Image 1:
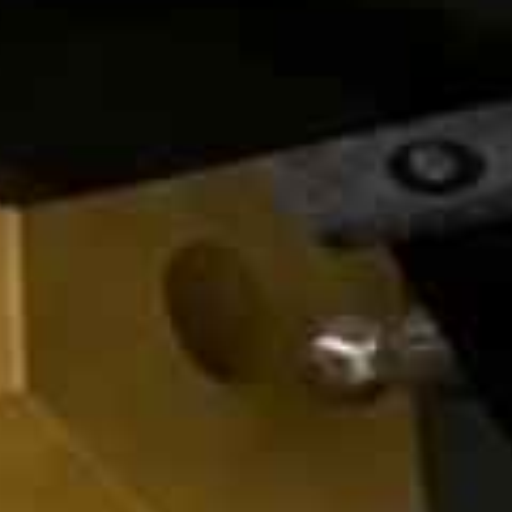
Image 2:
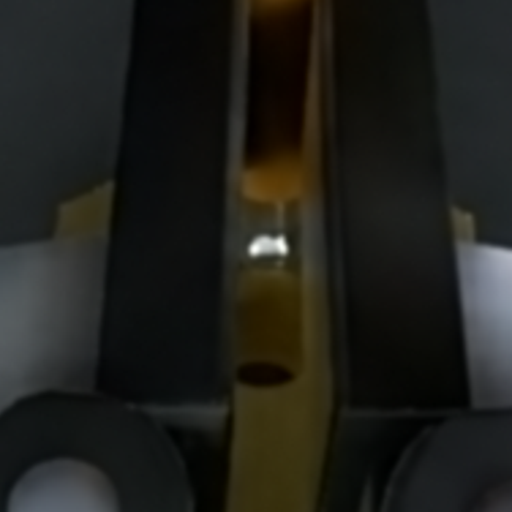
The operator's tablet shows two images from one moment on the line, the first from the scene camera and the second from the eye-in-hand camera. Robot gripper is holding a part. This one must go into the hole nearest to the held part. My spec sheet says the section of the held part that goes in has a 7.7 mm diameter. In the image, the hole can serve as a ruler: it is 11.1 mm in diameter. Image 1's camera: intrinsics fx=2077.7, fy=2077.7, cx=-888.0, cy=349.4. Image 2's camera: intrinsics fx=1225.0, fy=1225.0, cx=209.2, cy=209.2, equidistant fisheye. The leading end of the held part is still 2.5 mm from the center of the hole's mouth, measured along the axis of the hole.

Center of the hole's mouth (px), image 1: (222, 313)
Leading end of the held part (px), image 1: (312, 366)
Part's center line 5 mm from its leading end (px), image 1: (389, 358)
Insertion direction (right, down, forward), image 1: [-0.39, 0.30, 0.87]
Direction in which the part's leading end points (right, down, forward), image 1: [-0.56, 0.12, 0.82]
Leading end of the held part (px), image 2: (267, 249)
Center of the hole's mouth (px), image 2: (262, 326)
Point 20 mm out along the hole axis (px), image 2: (266, 243)
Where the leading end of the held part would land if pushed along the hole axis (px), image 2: (267, 259)
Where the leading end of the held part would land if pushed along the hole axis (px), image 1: (281, 376)
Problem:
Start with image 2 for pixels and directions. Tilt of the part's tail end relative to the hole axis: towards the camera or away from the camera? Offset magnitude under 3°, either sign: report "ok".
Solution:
Away
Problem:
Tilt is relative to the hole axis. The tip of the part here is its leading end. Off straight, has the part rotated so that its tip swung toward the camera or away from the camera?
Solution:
Toward the camera
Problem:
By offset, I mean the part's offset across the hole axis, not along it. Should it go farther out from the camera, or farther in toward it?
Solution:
Farther in toward the camera, 6 mm.
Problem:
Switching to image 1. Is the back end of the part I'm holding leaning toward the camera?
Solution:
No.
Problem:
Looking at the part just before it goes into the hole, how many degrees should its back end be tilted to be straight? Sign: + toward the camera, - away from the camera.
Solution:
+7°
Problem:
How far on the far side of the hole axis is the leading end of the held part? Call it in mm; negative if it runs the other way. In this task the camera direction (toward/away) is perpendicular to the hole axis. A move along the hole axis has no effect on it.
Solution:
3
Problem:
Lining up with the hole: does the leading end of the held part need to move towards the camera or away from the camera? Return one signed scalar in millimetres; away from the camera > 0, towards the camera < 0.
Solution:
-3
